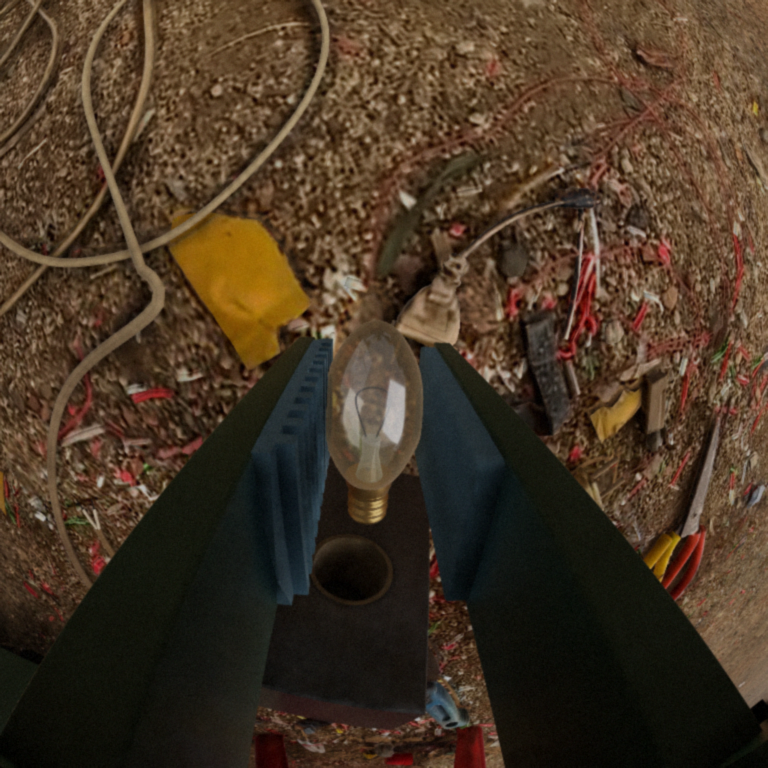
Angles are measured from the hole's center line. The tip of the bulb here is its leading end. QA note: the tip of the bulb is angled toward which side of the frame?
Right
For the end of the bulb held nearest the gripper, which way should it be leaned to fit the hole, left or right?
right
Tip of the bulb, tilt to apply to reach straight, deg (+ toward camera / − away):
-7°
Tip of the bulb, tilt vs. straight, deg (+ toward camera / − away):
7°
